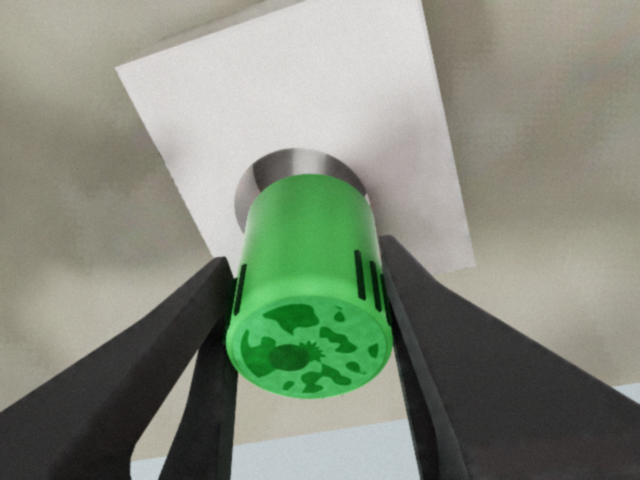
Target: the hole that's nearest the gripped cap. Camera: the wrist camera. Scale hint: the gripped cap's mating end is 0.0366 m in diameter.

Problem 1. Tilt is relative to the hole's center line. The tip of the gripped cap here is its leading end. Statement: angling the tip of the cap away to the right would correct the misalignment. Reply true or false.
true
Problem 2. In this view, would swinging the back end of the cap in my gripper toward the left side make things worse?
No
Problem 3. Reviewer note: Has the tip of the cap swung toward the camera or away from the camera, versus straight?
The tip has swung 3.7° toward the camera.
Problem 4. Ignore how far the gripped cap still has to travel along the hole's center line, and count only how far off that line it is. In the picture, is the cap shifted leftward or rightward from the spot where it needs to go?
It's shifted rightward.
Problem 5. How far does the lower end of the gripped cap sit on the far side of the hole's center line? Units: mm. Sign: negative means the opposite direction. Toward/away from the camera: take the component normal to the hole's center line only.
2.0
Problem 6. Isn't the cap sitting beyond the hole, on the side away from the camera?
Yes
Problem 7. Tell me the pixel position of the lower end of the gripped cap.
[310, 228]
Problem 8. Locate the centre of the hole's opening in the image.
[301, 212]
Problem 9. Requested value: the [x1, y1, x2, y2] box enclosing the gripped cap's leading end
[246, 172, 374, 275]
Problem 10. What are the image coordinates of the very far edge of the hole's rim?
[289, 265]
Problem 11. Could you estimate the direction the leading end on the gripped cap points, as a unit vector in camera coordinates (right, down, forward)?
[-0.01, -0.62, 0.79]
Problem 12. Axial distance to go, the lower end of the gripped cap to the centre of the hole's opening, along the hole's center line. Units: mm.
4.2 mm
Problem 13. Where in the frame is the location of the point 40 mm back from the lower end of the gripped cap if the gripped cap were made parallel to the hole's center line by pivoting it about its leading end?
[290, 322]
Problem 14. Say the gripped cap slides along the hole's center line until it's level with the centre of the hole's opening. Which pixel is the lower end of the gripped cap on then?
[312, 220]
